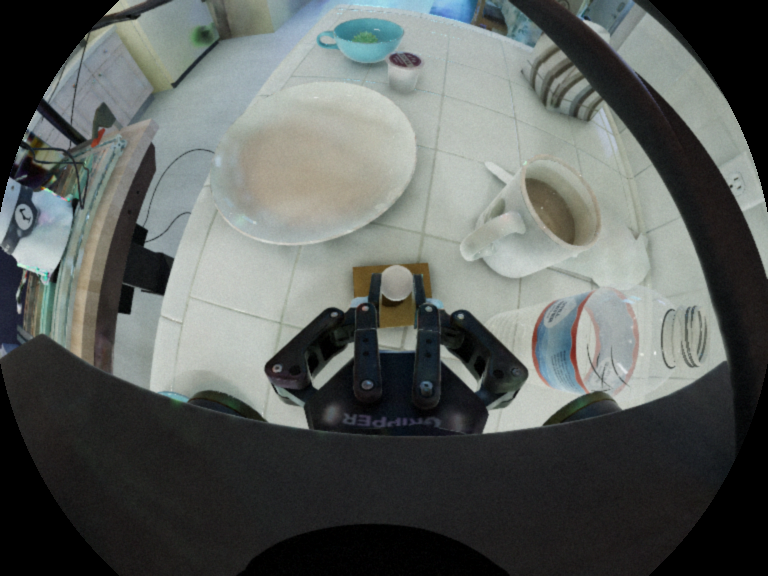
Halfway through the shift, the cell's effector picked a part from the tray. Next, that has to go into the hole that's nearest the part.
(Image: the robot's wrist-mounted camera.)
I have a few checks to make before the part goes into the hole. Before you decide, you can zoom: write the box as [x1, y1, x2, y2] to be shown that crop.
[350, 230, 450, 330]
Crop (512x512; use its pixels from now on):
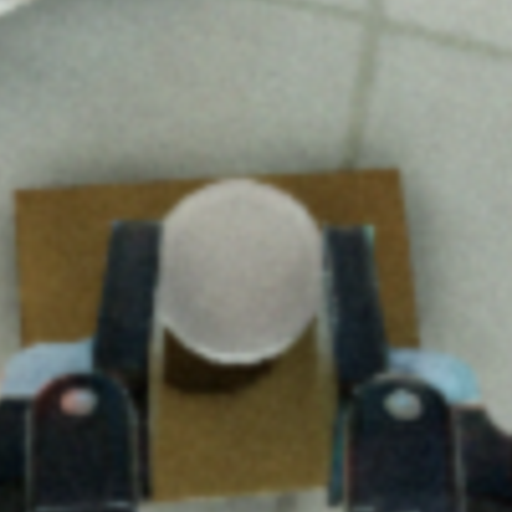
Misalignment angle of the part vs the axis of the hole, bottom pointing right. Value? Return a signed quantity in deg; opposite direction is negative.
+4.9
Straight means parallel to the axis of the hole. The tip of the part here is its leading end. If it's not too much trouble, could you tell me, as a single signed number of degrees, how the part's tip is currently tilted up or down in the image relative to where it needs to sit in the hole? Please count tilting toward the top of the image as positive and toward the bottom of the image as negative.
+5.9°
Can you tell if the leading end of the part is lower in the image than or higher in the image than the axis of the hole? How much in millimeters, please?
0.5 mm lower
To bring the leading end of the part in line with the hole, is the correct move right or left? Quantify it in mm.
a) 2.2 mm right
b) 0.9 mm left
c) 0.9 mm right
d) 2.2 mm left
d
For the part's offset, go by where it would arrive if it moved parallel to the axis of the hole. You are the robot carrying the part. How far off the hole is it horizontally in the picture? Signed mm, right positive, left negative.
+2.2 mm
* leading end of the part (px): (237, 276)
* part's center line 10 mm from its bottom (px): (239, 269)
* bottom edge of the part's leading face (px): (237, 362)
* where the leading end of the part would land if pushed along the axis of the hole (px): (219, 308)
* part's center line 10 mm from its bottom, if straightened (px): (244, 262)
